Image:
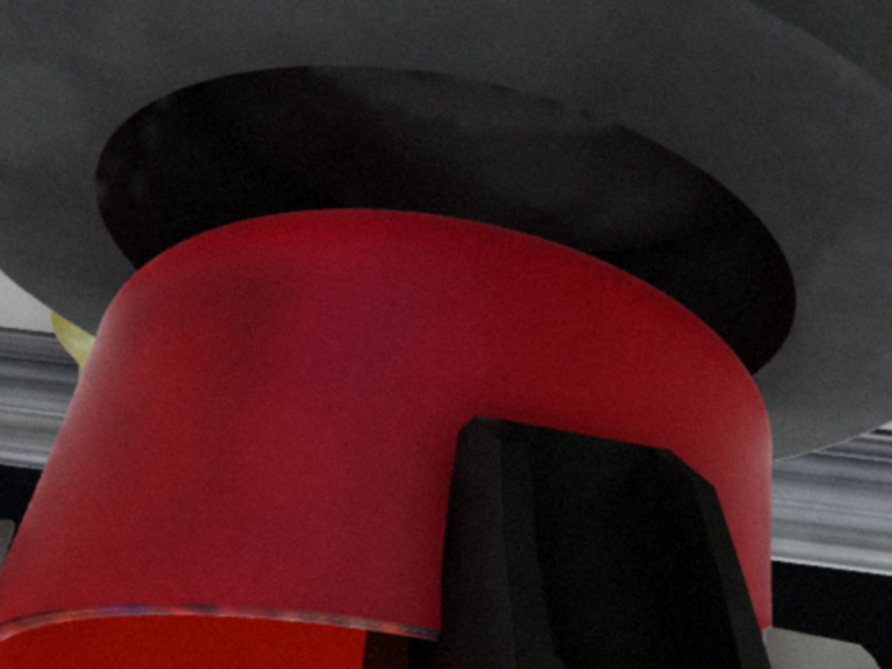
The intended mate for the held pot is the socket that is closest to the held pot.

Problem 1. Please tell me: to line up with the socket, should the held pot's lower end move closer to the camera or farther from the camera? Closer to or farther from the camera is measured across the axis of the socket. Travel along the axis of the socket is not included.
closer
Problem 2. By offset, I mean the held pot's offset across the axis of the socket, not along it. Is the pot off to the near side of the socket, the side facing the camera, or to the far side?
far
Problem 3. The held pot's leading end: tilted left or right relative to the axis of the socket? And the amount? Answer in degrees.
left, 1 deg
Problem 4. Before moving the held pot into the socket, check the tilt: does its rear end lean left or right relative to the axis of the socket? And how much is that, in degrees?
right, 1 deg
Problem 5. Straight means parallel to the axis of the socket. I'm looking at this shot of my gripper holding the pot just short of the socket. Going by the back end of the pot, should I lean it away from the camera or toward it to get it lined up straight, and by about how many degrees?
Away from the camera, 4°
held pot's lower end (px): (442,377)
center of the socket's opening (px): (445,278)
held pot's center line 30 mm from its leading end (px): (400,606)
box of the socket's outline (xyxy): [95, 66, 793, 420]
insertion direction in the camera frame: [0.16, -0.93, 0.35]
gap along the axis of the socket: 10.9 mm
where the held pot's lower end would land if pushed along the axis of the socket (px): (457,299)
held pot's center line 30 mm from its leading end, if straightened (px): (396,611)
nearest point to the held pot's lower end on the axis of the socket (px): (429,358)
